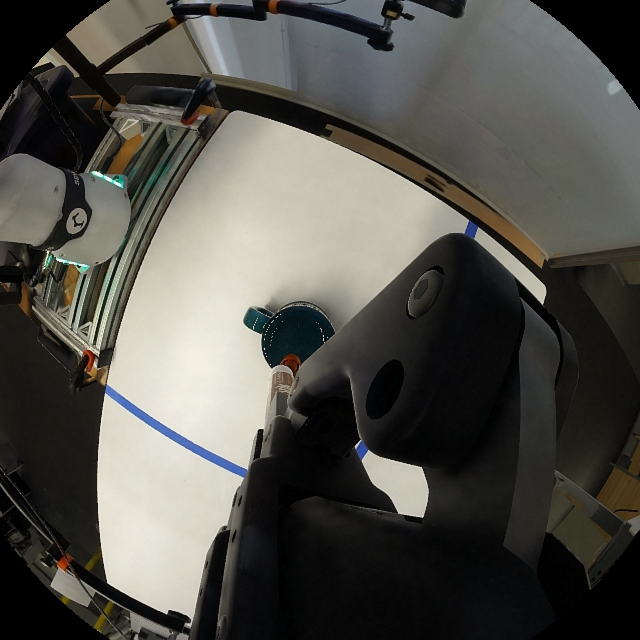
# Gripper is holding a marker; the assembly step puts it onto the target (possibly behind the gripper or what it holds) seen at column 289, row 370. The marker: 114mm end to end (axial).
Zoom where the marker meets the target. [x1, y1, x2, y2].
[240, 320, 340, 420]
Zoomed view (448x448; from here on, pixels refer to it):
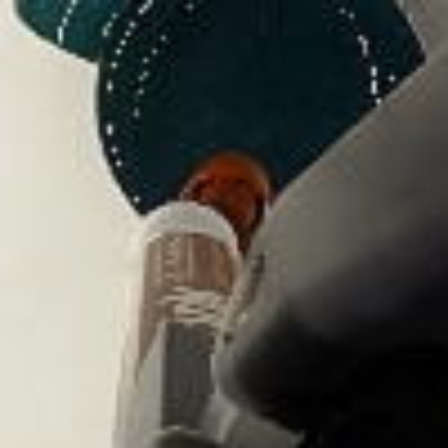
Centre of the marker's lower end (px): (184, 253)
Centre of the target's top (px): (221, 228)
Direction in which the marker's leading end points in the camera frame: [-0.15, -0.07, 0.99]
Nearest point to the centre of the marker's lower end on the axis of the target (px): (217, 244)
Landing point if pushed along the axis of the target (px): (189, 236)
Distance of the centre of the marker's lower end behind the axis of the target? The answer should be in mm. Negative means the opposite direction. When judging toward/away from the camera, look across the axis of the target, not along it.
+3
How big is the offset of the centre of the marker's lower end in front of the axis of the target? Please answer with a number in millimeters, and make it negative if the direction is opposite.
-3
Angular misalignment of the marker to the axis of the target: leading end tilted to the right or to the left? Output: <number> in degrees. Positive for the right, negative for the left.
-6
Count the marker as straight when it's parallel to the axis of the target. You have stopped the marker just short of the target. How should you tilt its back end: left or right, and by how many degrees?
Left, 6°
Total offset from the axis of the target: 6 mm
